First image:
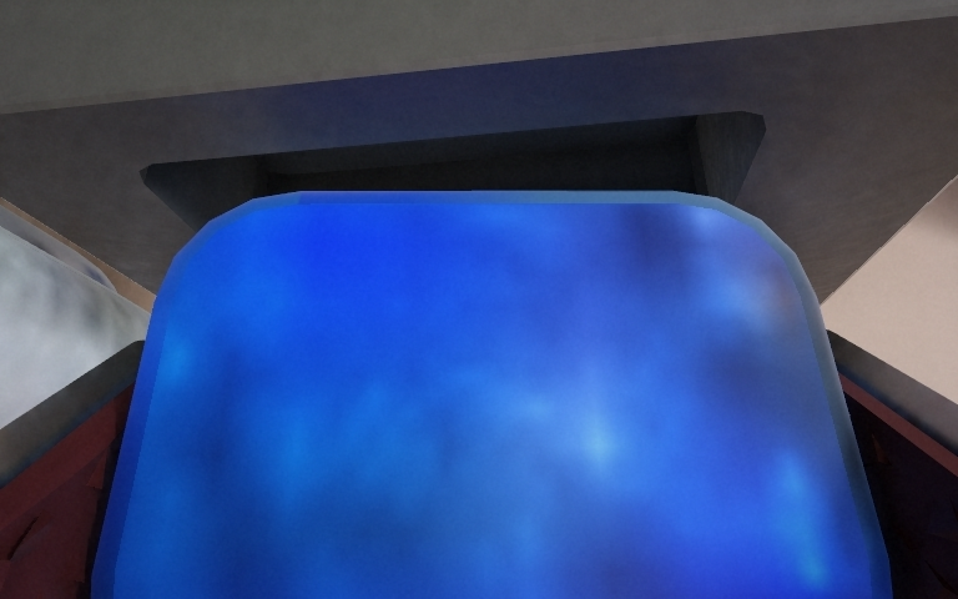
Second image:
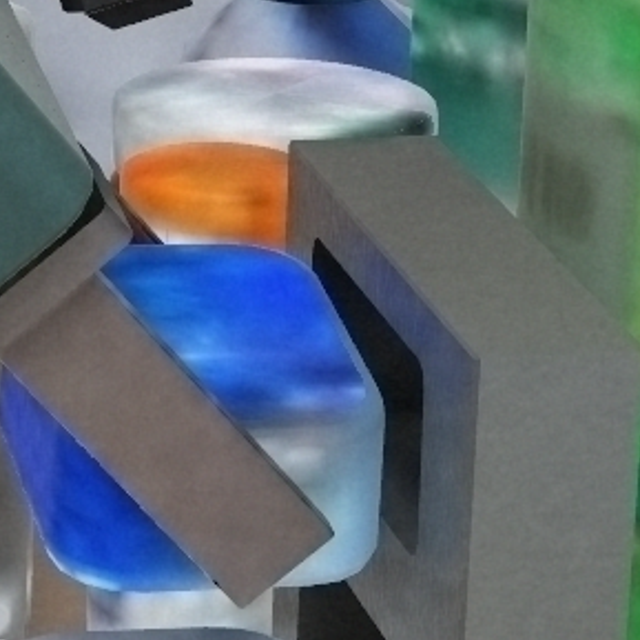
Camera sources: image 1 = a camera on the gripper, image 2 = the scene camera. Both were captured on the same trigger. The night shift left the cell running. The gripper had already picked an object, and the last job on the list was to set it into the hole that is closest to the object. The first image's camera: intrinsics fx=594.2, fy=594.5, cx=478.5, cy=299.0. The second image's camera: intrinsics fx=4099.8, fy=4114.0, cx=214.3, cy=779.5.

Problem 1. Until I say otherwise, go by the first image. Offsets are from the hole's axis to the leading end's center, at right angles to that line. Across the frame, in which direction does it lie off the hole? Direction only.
right
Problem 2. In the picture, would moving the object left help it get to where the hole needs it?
Yes
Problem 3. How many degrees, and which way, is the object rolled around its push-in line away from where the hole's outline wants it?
8° clockwise.
